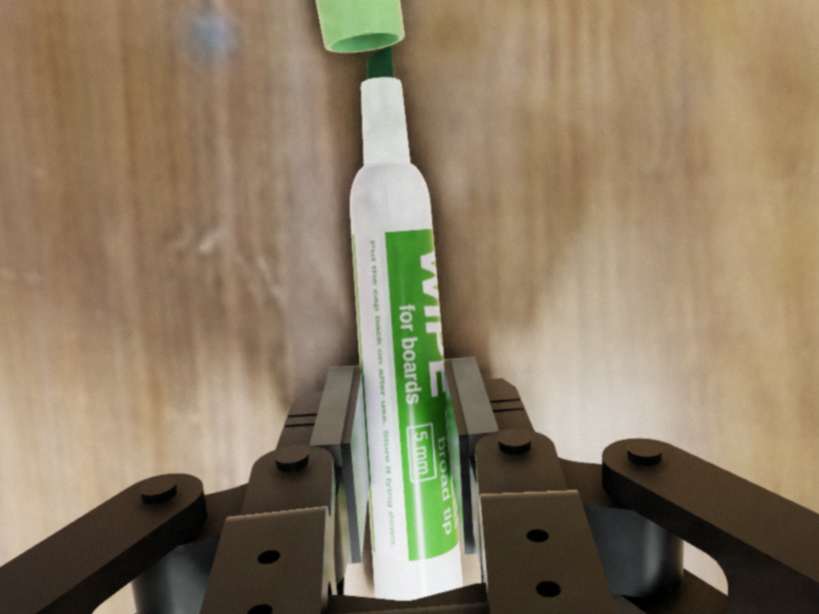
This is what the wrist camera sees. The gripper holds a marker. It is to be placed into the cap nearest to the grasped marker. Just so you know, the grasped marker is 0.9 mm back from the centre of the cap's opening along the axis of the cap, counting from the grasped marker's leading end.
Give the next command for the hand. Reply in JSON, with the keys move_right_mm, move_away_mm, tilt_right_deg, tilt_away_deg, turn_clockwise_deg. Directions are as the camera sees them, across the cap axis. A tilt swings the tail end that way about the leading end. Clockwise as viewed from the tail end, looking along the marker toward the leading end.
{"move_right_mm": -3.3, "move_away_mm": -1.9, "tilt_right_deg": 5, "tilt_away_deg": 1, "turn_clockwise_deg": 0}
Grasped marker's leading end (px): [382, 46]
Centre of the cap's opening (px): [365, 42]
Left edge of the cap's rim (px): [330, 48]
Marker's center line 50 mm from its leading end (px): [401, 299]
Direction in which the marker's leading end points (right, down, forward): [-0.07, -1.00, -0.06]
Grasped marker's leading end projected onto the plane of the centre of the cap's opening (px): [382, 42]
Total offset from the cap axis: 3.8 mm
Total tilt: 5°
